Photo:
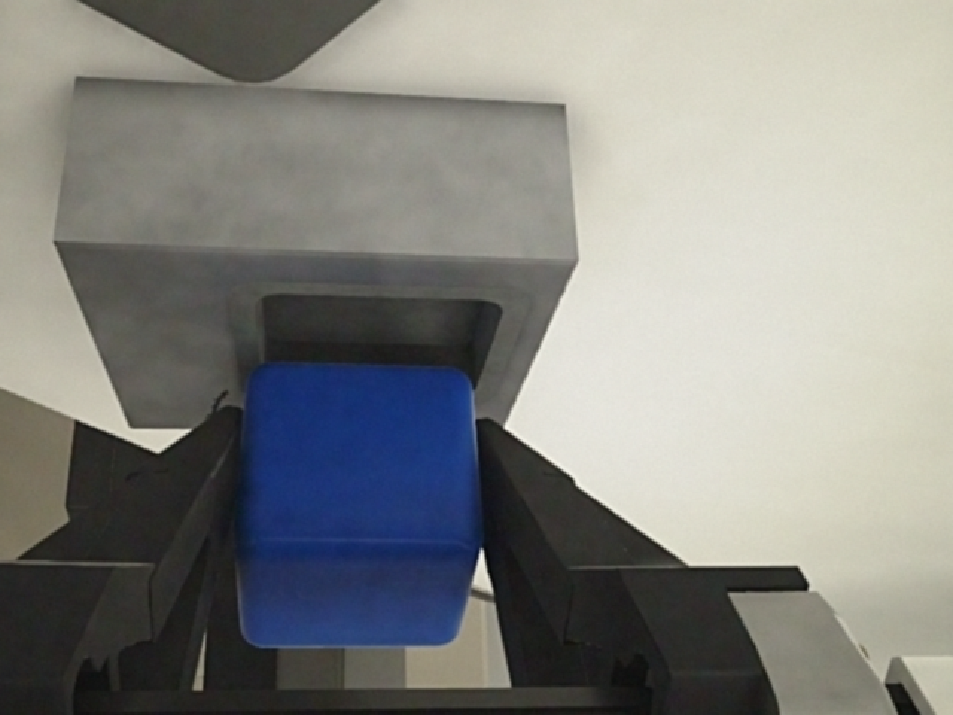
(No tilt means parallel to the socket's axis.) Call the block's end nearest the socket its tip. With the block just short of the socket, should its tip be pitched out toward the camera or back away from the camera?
Out toward the camera
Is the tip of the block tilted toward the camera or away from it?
away
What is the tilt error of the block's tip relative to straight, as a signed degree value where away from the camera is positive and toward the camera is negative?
+15°
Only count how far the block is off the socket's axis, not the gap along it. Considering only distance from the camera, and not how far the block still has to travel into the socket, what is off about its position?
It is too far from the camera
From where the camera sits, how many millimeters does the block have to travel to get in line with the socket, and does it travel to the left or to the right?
3.4 mm, to the right
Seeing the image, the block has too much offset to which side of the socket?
The left
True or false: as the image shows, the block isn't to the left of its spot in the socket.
False
